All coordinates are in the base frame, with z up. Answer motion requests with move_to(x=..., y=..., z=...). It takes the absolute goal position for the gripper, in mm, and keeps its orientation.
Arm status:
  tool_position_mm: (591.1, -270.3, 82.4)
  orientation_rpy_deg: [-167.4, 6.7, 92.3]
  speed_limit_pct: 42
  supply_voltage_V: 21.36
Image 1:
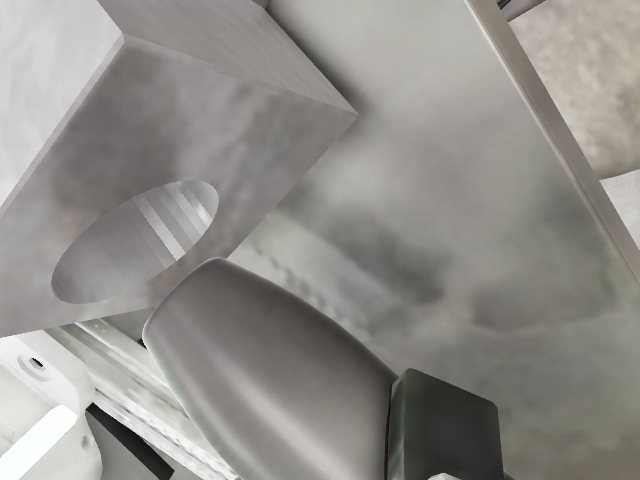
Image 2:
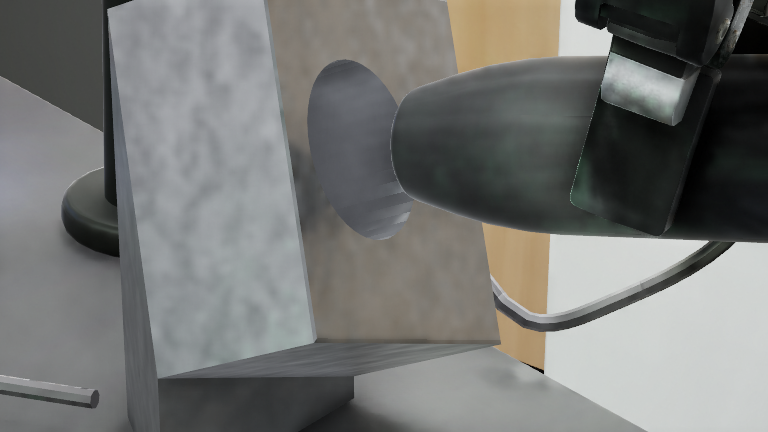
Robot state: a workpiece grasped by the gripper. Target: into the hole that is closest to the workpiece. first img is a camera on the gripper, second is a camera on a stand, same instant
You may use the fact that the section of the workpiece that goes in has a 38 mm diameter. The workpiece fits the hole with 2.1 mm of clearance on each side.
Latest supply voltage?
21.36 V
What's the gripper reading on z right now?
82.4
